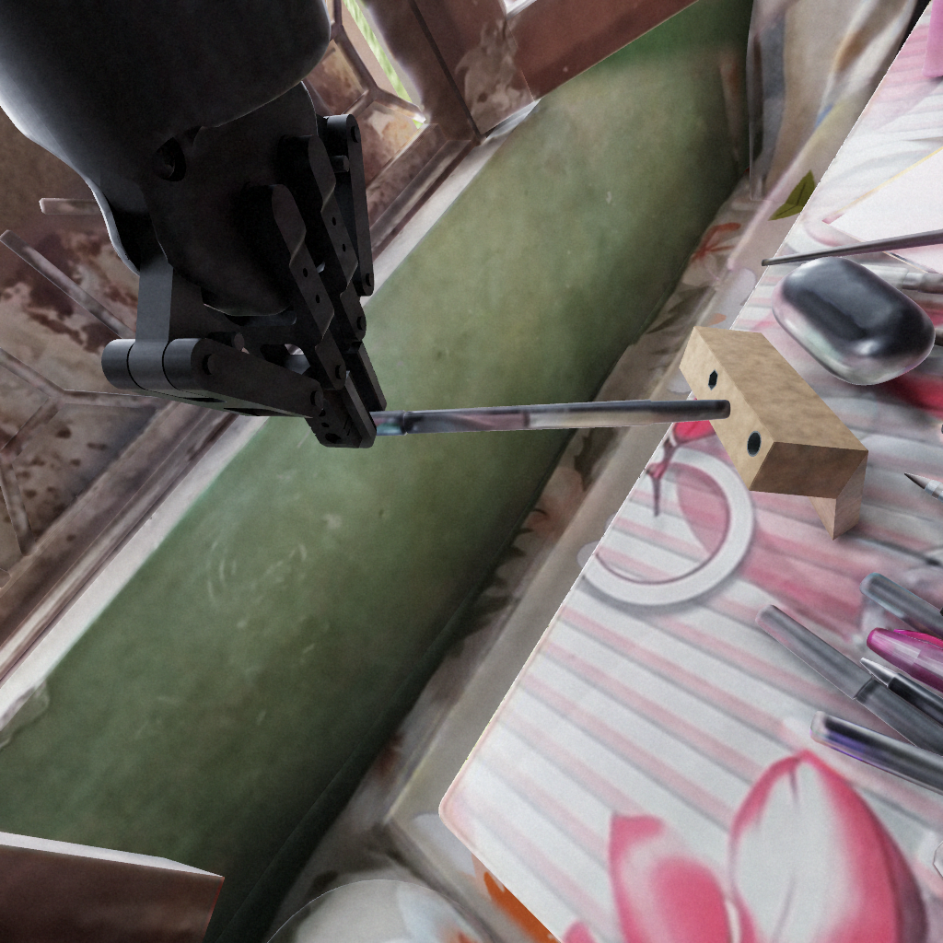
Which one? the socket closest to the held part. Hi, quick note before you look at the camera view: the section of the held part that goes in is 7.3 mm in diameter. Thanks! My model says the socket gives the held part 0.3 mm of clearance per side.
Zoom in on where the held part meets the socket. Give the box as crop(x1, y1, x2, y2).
crop(640, 310, 810, 480)
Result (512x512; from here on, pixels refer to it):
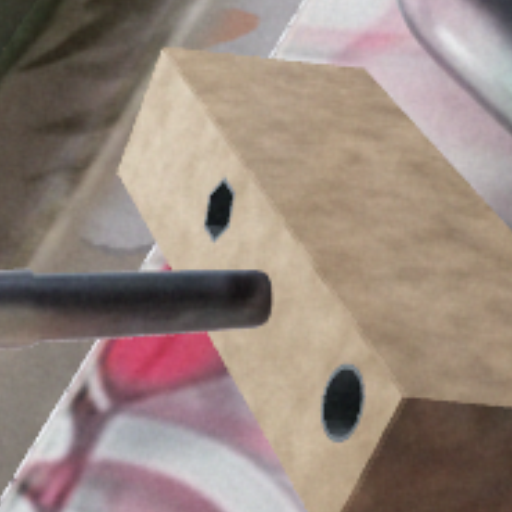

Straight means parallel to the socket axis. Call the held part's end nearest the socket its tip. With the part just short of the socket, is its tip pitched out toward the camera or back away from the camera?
Out toward the camera

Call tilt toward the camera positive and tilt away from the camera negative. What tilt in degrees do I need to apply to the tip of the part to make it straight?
-19°

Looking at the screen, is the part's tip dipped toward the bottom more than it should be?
No

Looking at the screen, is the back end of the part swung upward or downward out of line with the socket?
downward

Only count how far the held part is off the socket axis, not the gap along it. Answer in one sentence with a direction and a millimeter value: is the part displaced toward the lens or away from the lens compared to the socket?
It is displaced 1.6 mm toward the lens.

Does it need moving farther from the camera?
Yes.
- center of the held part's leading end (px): (270,298)
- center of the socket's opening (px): (342,403)
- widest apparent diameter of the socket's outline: 69 px
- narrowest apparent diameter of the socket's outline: 37 px
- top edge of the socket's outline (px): (347,368)
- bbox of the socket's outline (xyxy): [323, 368, 361, 437]
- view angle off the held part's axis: 83 deg
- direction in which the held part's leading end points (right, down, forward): [0.95, -0.01, -0.30]
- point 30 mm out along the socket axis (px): (87,377)
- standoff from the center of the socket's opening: 11.1 mm
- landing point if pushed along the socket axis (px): (365,308)
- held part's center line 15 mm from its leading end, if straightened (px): (140,285)
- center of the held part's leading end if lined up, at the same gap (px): (248,393)
